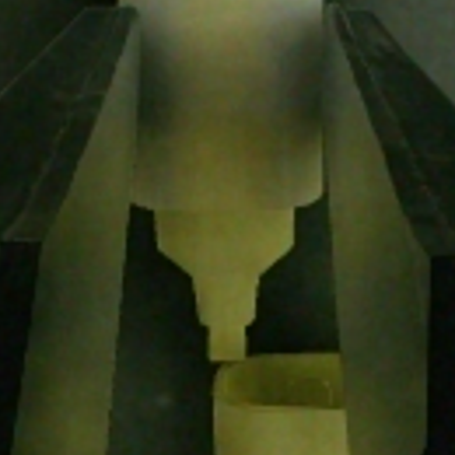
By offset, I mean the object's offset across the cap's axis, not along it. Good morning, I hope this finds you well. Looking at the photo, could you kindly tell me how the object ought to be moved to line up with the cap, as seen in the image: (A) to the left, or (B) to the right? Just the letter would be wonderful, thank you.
B
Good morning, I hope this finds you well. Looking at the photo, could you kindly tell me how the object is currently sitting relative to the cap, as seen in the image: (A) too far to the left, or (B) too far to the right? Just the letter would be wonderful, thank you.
A
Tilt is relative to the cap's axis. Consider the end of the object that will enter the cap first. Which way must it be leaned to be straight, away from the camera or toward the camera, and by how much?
Toward the camera, 4°
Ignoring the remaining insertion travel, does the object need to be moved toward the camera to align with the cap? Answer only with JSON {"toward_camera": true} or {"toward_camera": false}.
{"toward_camera": true}
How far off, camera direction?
1.8 mm too far from the camera.
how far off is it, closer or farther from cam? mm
farther, 1.8 mm
